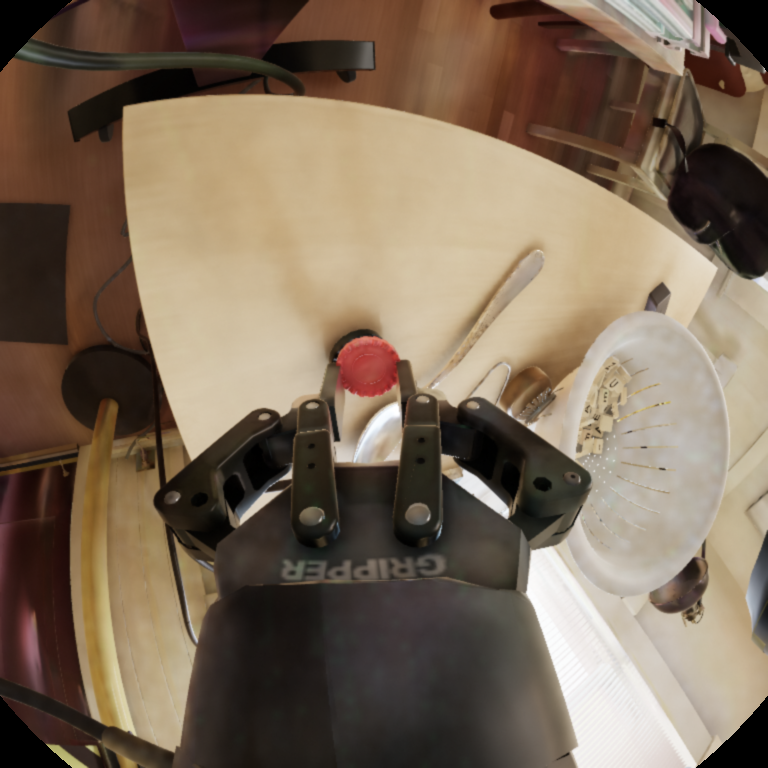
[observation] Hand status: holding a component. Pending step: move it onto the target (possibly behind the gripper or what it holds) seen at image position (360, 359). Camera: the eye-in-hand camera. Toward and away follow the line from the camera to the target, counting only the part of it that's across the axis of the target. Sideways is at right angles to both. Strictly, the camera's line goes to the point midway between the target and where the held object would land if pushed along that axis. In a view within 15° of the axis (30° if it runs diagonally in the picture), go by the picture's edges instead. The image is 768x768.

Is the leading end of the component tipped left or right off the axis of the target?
Right
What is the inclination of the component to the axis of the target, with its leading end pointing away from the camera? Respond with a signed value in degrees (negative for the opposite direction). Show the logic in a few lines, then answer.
Leading end at (368, 365)
10 mm back along its center line: (368, 374)
If it were straight, that would be at (376, 378)
The difference has a component of 5.4 px closer to the camera
At about 1.39 px/mm, that's 5.4 / 1.39 = 3.9 mm
Its back end leans asin(3.9 / 10) = 23° that way, so its leading end points farther from the camera
Answer: 23
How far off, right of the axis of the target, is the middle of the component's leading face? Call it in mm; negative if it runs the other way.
1.7
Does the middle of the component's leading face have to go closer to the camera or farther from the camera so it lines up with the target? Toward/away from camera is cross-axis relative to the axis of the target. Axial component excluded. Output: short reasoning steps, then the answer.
Leading end at (368, 365), target at (360, 359)
Gap along the axis ≈ 9.3 mm
Pushed straight on, it lands at (361, 354)
Its miss has a component of 4.5 px closer to the camera
Scale that way ≈ 1.36 px/mm
Offset = 4.5 / 1.36 = 3.3 mm
Answer: Farther
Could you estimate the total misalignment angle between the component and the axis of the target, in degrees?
27
